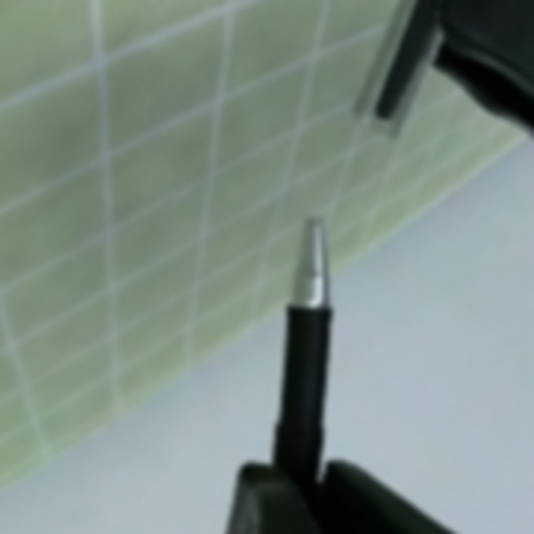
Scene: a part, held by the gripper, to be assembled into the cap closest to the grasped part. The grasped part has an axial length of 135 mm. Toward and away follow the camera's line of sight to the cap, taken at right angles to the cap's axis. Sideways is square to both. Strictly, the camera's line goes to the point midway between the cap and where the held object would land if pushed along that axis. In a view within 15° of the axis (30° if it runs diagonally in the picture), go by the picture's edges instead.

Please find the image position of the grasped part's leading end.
(313, 217)
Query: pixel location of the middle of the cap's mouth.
(374, 125)
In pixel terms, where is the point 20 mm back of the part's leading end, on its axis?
(308, 332)
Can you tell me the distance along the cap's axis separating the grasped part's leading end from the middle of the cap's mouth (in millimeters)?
19.0
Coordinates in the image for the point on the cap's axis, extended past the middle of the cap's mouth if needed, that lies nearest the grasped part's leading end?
(327, 224)
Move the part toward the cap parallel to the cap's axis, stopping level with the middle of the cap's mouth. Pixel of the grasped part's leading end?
(358, 120)
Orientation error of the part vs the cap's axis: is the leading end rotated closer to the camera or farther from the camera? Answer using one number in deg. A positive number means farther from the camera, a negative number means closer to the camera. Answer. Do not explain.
0
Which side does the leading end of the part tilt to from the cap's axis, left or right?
Left
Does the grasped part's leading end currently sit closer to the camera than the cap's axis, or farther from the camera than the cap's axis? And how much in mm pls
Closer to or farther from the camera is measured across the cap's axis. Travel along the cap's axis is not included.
Unclear from this view: somewhere between 1.0 mm farther and 12.0 mm farther. I'd look again from closer, or from another side.
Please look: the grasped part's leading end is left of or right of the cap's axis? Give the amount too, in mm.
2.7 mm left
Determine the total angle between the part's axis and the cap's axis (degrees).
25
